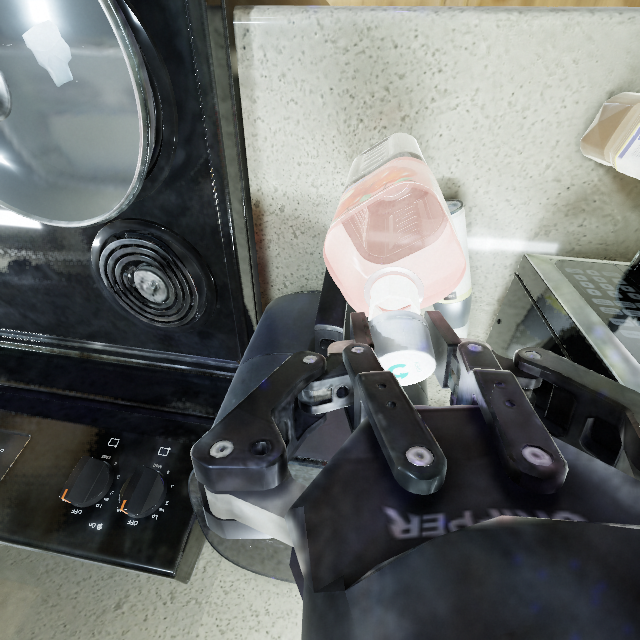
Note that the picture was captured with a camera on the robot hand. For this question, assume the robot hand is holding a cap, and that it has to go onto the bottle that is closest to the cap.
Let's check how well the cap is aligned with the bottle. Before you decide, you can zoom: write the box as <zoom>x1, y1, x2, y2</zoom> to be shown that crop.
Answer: <zoom>320, 290, 450, 420</zoom>
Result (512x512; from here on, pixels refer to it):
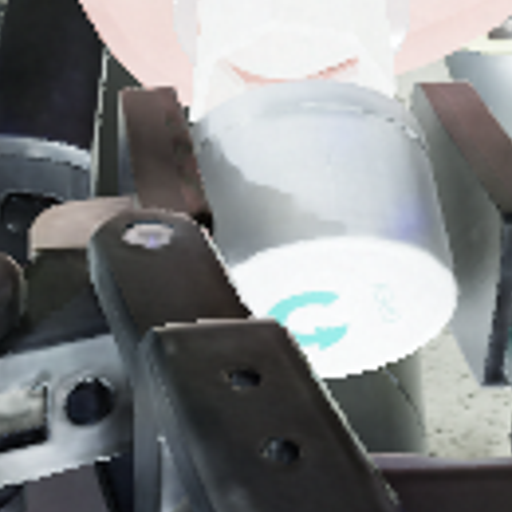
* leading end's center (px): (296, 160)
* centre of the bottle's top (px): (290, 104)
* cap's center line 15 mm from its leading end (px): (314, 258)
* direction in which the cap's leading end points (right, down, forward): [0.00, -0.76, 0.66]
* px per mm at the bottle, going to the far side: 6.3
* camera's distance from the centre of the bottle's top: 17.5 cm
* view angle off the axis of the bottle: 35 degrees
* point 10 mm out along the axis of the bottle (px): (291, 151)
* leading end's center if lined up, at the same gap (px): (291, 137)
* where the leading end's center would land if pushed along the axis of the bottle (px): (295, 127)
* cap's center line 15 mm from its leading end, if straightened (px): (298, 238)

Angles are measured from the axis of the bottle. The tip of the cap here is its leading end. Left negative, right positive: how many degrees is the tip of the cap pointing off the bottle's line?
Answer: -7°

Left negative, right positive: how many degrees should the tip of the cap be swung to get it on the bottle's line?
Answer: 7°

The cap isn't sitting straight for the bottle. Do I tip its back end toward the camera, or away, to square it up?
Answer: Toward

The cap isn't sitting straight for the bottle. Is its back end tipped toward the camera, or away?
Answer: Away

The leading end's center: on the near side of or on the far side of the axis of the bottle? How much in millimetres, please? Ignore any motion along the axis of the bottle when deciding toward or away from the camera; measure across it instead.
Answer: 3.6 mm to the far side
